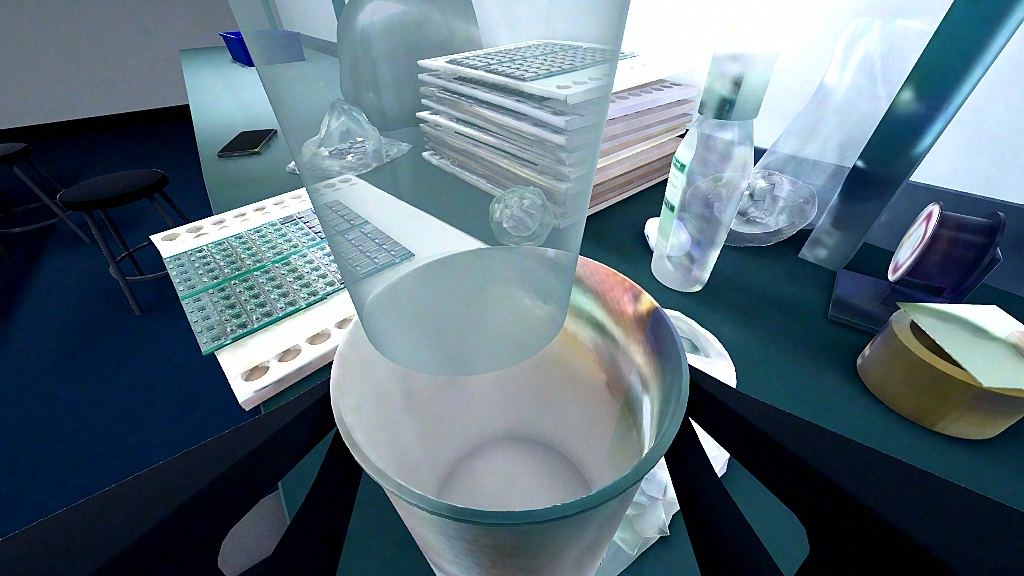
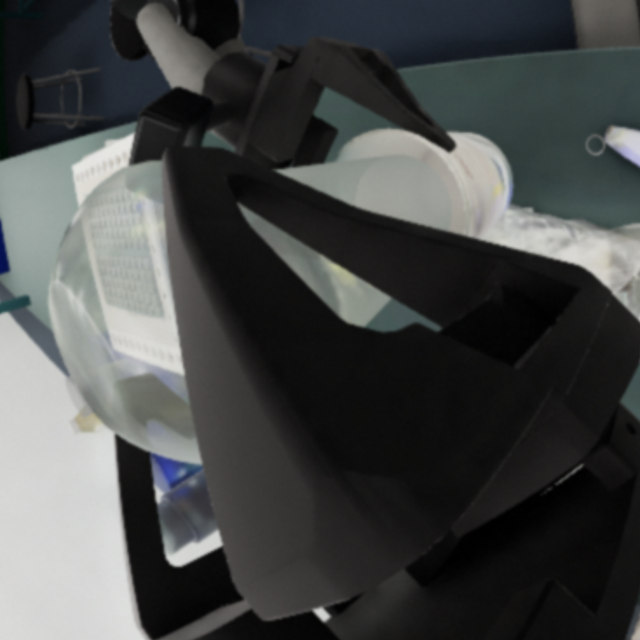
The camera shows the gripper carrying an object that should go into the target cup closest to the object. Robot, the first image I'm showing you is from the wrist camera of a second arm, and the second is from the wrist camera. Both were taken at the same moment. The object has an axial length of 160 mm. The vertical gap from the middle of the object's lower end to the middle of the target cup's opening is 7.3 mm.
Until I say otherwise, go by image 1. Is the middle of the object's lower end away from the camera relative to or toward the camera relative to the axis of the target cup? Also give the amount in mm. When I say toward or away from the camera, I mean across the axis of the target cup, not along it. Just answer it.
away, 7.6 mm
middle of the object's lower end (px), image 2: (401, 207)
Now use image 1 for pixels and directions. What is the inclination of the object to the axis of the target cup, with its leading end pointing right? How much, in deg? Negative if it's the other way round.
-2
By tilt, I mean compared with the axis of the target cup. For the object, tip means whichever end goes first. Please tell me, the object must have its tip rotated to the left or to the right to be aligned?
To the right.
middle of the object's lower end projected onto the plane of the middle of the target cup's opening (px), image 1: (469, 319)
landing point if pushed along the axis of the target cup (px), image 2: (407, 205)
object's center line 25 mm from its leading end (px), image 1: (459, 210)
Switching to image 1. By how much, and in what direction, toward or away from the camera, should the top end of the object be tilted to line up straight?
2° toward the camera
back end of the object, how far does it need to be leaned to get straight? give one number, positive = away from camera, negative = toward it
-2°
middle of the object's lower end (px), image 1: (467, 299)
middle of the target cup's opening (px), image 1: (509, 336)
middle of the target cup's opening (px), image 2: (388, 214)
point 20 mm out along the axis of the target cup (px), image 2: (368, 222)
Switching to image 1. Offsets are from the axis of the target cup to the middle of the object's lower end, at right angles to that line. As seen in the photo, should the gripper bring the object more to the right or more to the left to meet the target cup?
It should bring it more to the right.
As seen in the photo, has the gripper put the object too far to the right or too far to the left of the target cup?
It has put it too far to the left.
